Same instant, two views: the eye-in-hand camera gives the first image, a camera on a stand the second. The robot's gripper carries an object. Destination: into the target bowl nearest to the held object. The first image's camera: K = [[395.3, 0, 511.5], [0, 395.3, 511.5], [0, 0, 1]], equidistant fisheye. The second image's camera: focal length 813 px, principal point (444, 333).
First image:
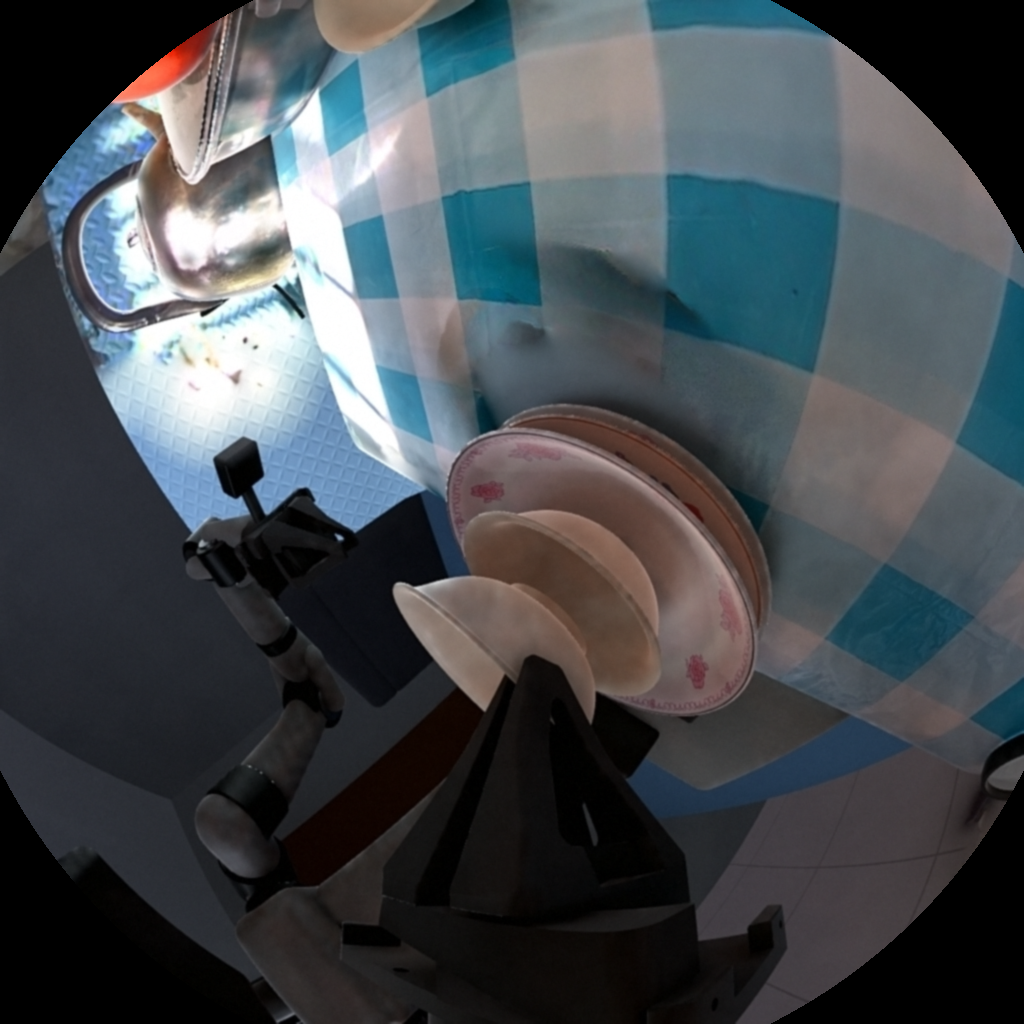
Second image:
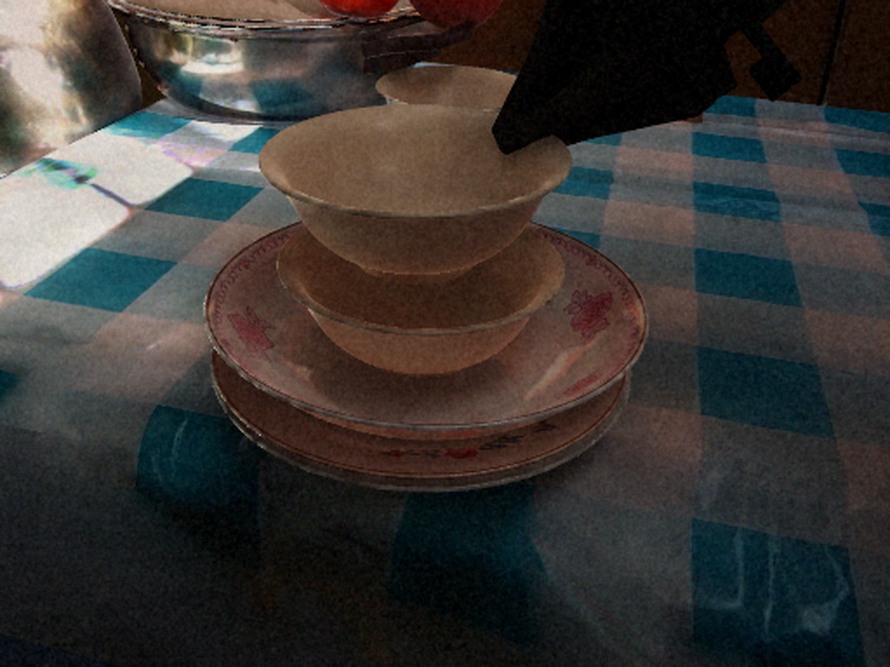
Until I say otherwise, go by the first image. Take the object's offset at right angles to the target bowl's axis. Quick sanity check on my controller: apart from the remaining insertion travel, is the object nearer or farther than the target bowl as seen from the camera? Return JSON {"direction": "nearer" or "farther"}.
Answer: {"direction": "farther"}
